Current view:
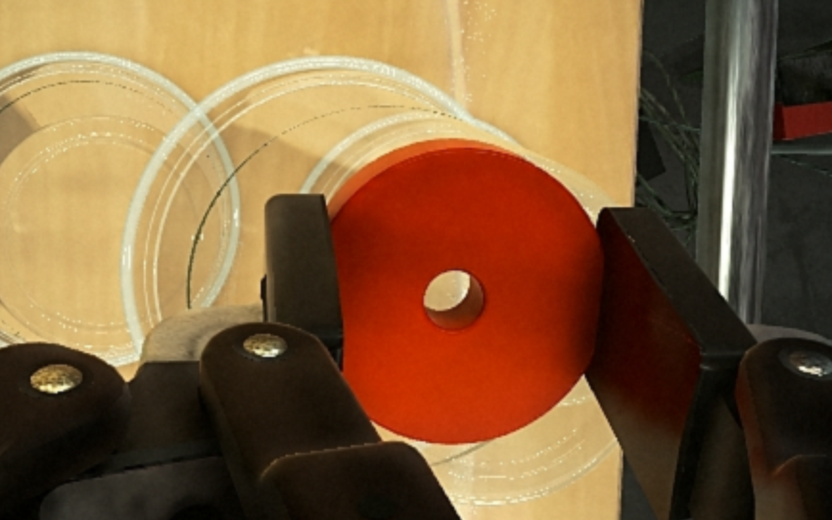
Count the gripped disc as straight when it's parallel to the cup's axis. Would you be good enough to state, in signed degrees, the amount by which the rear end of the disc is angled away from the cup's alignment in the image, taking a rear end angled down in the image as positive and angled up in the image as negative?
+9.9°

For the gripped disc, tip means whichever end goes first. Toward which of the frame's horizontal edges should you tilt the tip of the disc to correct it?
Toward the bottom edge

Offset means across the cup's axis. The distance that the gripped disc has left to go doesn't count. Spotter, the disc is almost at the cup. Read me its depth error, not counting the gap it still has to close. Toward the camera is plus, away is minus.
+16 mm

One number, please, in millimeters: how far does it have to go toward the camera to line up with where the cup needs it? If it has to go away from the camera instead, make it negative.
-16 mm

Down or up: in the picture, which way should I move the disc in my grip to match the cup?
down

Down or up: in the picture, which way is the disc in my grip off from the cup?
up

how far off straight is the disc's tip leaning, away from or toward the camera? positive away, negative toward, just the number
+5.1°

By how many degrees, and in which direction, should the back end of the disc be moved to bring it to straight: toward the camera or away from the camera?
5.1°, away from the camera
